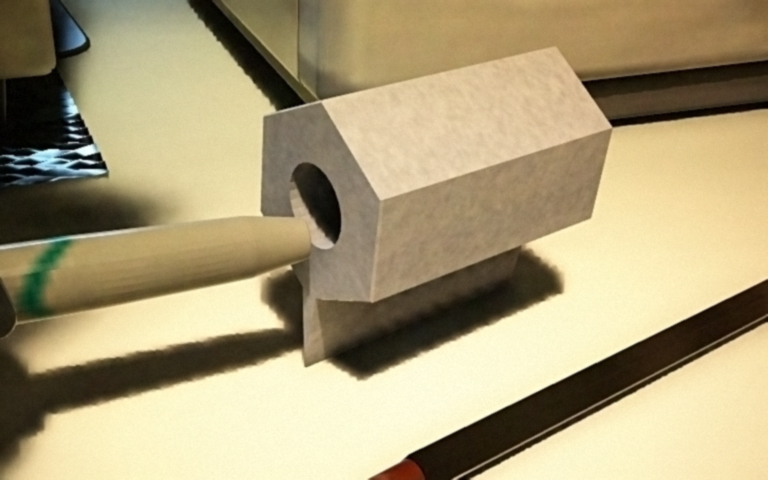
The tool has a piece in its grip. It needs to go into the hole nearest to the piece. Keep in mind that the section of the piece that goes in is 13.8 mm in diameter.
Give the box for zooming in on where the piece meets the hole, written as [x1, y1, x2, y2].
[80, 80, 400, 400]
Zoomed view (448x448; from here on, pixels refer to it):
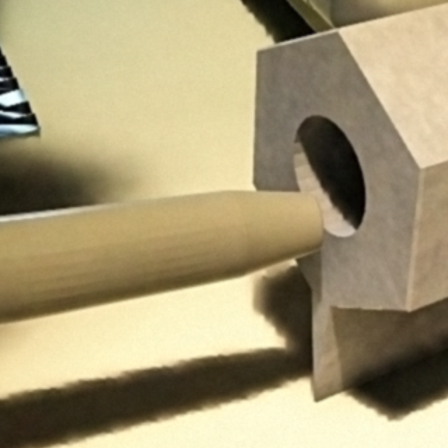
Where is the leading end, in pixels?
[313, 221]
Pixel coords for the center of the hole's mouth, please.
[328, 176]
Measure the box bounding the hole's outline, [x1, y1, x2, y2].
[293, 115, 365, 236]
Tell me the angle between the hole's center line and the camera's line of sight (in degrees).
59
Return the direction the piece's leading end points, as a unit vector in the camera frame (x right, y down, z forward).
[0.90, -0.15, 0.41]
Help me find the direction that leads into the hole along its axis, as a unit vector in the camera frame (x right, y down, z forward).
[0.78, -0.27, 0.56]
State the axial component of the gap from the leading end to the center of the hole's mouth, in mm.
2.3
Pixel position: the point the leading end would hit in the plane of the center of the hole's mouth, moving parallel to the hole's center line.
[327, 217]
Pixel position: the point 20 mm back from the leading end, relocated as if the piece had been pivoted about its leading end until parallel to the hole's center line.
[190, 261]
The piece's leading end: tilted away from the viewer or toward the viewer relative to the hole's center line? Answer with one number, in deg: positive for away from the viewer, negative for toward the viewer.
-10
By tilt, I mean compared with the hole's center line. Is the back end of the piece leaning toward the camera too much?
No
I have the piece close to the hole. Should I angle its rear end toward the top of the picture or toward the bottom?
Bottom
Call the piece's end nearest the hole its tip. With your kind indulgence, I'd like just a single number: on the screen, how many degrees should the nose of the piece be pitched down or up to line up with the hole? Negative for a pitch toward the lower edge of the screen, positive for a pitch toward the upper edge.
+8°
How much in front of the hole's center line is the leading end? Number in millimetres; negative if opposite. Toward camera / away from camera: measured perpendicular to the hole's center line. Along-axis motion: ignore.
-3.7
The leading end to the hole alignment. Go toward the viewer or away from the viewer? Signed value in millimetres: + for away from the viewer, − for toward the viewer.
-3.7
